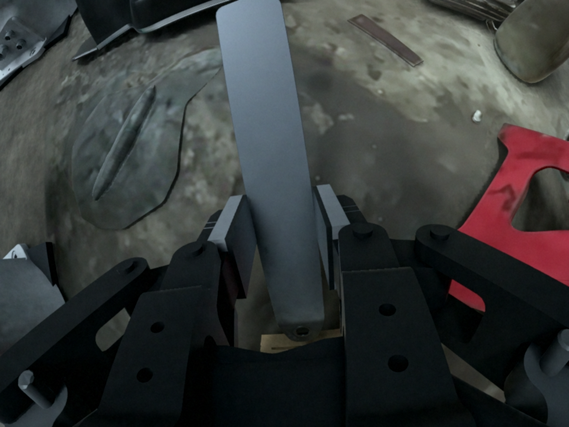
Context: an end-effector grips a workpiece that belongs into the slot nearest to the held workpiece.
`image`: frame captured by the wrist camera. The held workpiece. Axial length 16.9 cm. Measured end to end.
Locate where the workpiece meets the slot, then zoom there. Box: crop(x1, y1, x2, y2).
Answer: crop(210, 260, 350, 400)
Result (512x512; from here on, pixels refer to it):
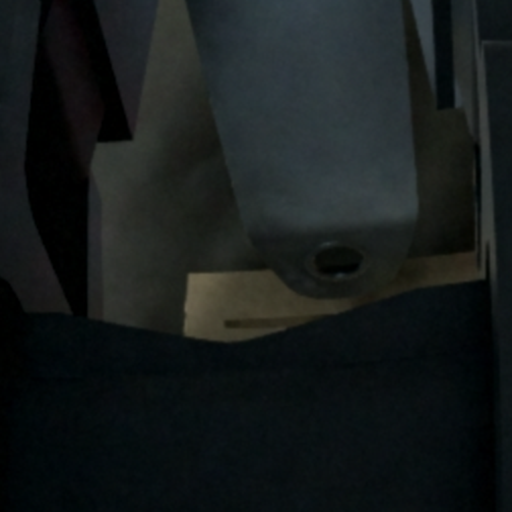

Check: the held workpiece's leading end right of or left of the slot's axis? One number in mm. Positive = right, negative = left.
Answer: +9

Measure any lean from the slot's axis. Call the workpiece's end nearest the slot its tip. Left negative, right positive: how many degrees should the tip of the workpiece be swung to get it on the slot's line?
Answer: -3.0°

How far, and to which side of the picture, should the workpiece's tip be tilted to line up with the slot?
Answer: 3.0° to the left
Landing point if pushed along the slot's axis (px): (344, 299)
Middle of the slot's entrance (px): (293, 321)

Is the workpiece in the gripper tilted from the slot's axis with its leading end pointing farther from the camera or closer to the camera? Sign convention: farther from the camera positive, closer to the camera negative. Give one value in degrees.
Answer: +0.3
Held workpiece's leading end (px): (344, 296)

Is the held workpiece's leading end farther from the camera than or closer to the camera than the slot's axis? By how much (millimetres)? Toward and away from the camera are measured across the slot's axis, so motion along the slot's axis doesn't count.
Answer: 3 mm farther
